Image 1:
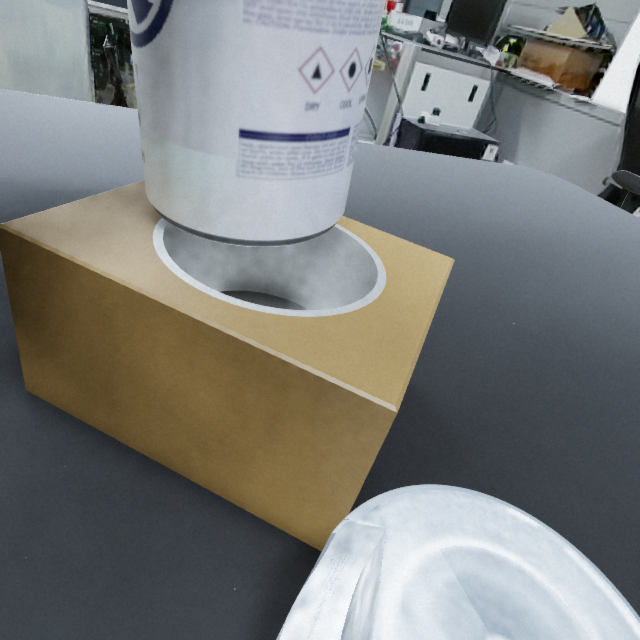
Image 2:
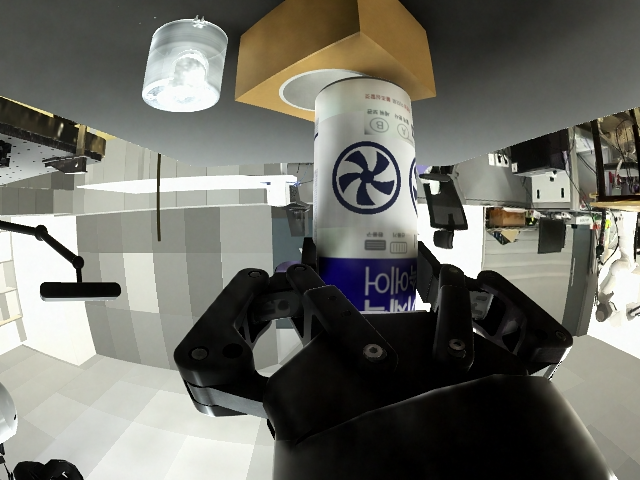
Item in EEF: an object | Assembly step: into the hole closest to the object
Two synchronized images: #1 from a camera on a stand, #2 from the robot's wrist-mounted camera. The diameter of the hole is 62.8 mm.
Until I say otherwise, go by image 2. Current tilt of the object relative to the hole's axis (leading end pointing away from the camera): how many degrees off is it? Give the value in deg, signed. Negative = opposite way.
6
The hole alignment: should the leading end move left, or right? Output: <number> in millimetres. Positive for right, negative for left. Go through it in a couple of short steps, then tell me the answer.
Leading end at (362, 100), hole at (331, 94)
Gap along the axis ≈ 5.9 mm
Pushed straight in, it lands at (362, 92)
Its miss has a component of 30.8 px right
Scale that way ≈ 1.55 px/mm
Offset = 30.8 / 1.55 = 19.9 mm
Answer: -19.9
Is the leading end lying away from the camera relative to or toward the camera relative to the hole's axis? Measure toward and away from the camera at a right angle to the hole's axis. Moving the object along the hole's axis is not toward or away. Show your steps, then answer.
Image 2: leading end at (362, 100), hole at (331, 94)
Image 1: leading end at (248, 200), hole at (275, 247)
Let g be the gap along the axis, d the offset away from image 2's camera, and s the offset to the right in image 2
s ≈ 19.8 mm
In image 2 it looks 4.3 mm out along the axis: 0.91 g + 0.42 d - 0.02 s = 4.3
In image 1 it looks -11.1 mm across the axis (right is positive): 0.86 d - 0.5 s = -11.1
Solving: g = 5.8 mm, d = -1.4 mm
Answer: Toward
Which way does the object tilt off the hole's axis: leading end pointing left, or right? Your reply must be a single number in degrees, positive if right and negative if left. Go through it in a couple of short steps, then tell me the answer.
Leading end at (362, 100)
50 mm back along its center line: (364, 174)
If it were straight, that would be at (365, 176)
The difference has a component of 1.1 px left
At about 1.66 px/mm, that's 1.1 / 1.66 = 0.7 mm
Its tail end leans asin(0.7 / 50) = 1° that way, so its leading end points right
Answer: 1
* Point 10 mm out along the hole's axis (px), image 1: (281, 216)
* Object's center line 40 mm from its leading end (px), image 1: (256, 55)
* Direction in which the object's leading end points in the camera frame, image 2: [0.02, -1.00, 0.02]
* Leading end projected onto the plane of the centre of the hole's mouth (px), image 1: (246, 217)
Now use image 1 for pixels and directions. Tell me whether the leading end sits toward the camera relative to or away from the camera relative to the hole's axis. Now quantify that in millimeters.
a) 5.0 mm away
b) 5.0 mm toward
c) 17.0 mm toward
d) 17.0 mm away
d
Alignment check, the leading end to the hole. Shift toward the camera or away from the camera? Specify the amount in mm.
Toward, 17.0 mm
